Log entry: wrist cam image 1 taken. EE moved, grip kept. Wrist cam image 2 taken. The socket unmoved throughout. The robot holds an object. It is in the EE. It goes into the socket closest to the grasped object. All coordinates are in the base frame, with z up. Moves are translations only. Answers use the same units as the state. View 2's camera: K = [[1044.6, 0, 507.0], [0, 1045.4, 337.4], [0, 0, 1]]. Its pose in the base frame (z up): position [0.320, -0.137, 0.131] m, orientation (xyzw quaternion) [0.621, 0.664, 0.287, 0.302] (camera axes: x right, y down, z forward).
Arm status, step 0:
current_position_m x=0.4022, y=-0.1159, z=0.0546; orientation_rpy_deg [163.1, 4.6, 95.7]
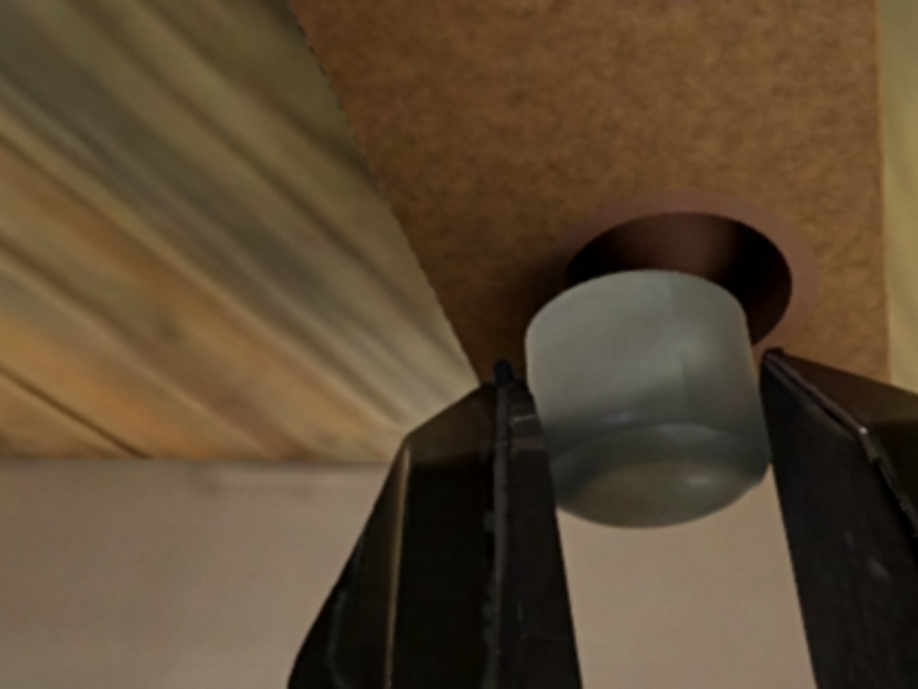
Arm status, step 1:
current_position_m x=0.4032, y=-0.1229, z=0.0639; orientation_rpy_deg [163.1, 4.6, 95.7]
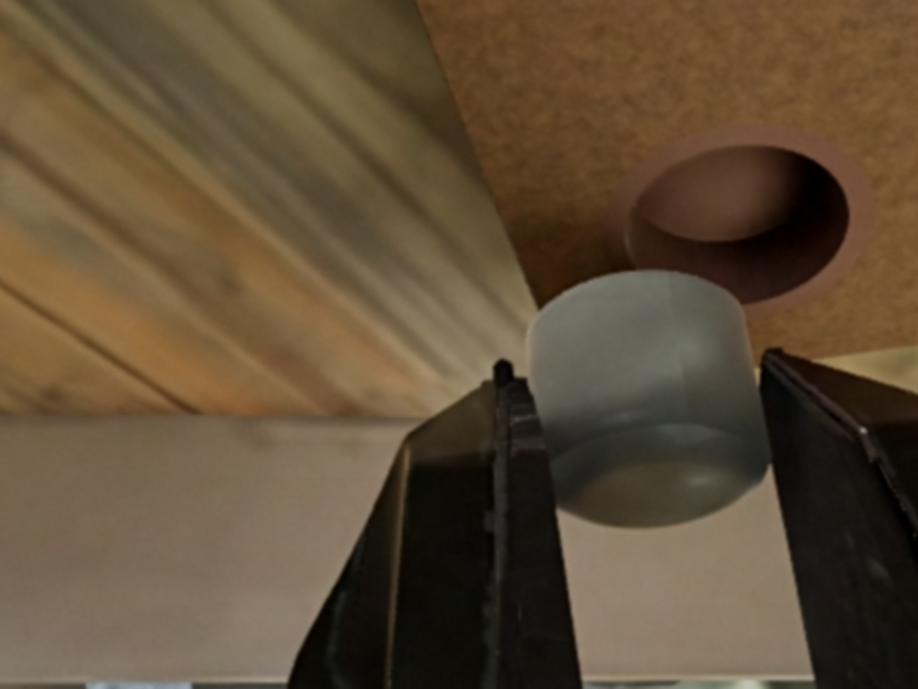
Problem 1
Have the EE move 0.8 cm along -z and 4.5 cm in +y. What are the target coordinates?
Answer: x=0.4032, y=-0.0779, z=0.0559
